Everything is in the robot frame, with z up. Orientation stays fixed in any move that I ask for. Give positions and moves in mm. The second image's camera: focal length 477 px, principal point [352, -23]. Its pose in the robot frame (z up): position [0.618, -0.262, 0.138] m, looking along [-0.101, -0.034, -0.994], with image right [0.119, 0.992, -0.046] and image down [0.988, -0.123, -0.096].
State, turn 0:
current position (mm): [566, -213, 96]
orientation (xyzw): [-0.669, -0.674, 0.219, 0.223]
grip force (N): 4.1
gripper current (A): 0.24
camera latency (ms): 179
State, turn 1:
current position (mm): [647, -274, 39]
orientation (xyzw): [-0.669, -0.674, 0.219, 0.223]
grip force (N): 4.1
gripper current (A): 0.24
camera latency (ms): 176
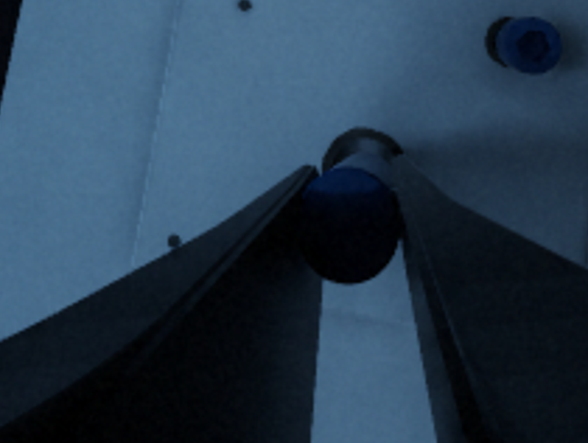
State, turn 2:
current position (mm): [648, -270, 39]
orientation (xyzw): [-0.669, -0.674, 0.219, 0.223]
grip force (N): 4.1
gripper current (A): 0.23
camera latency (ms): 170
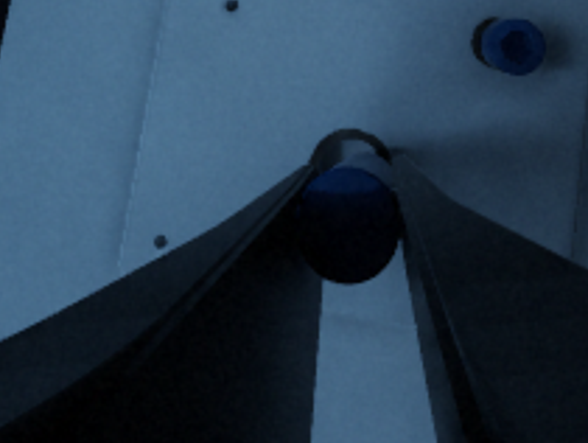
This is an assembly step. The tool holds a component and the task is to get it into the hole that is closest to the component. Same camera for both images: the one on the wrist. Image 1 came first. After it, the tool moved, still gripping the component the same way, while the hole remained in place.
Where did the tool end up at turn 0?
[566, -213, 96]
